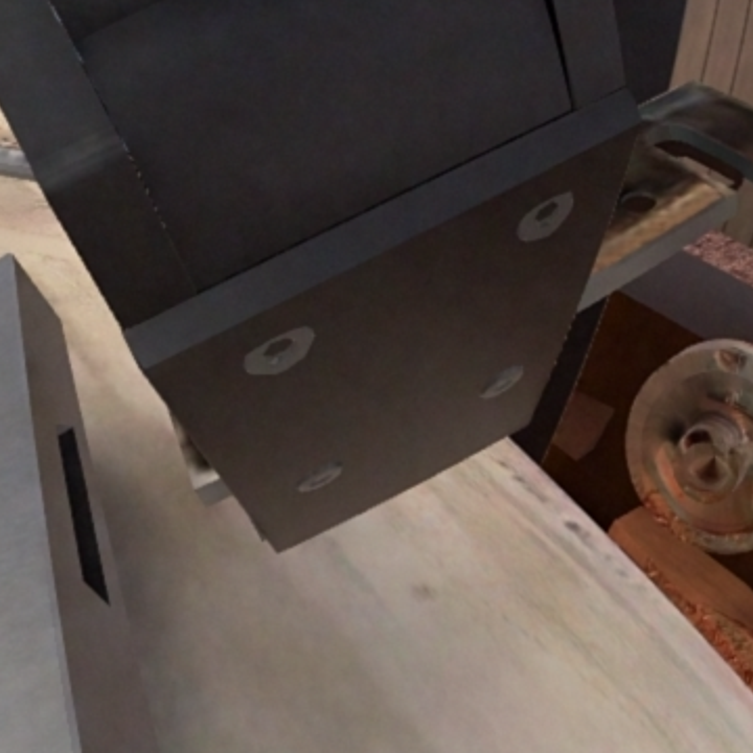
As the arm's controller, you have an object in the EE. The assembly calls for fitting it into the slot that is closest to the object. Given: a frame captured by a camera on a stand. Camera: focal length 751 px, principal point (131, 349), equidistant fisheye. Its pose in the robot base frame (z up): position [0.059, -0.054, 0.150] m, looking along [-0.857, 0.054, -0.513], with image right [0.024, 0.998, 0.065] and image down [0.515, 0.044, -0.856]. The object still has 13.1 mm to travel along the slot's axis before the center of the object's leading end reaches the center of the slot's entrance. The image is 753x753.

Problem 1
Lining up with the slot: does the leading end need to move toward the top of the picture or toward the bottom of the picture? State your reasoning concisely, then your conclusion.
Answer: Leading end at (171, 412), slot at (78, 493)
Gap along the axis ≈ 13.1 mm
Pushed straight in, it lands at (64, 471)
Its miss has a component of 25.9 px toward the top of the picture
Scale that way ≈ 9.3 px/mm
Offset = 25.9 / 9.3 = 2.8 mm
So: down

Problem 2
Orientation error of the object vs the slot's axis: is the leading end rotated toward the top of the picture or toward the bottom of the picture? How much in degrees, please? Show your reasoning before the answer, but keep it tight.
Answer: Leading end at (171, 412)
50 mm back along its center line: (569, 204)
If it were straight, that would be at (560, 183)
The difference has a component of 22.4 px toward the bottom of the picture
At about 9.07 px/mm, that's 22.4 / 9.07 = 2.5 mm
Its back end leans asin(2.5 / 50) = 3° that way, so its leading end points toward the top of the picture
So: up, 3°

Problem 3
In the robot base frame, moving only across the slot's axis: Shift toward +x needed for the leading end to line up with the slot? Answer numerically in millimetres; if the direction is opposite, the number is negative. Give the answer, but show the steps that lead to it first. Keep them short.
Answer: Move toward the bottom of the picture ≈ 2.8 mm, along [0.56, 0.51, -0.65]
Move further from the camera ≈ 0.3 mm, along [-0.82, 0.22, -0.53]
x: 2.8 × 0.56 + 0.3 × -0.82 = 1.3 mm
So: 1.3

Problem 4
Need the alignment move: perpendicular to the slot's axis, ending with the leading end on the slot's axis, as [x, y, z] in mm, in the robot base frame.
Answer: [1.3, 1.5, -2.0]

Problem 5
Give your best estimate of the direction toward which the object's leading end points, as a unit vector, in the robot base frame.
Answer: [0.11, -0.86, -0.51]

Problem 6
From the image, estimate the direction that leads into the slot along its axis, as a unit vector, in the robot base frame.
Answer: [0.13, -0.83, -0.54]

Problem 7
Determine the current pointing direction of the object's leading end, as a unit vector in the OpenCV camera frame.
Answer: [-0.88, 0.45, 0.12]

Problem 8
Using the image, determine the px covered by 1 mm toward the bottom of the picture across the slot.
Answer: 9.3
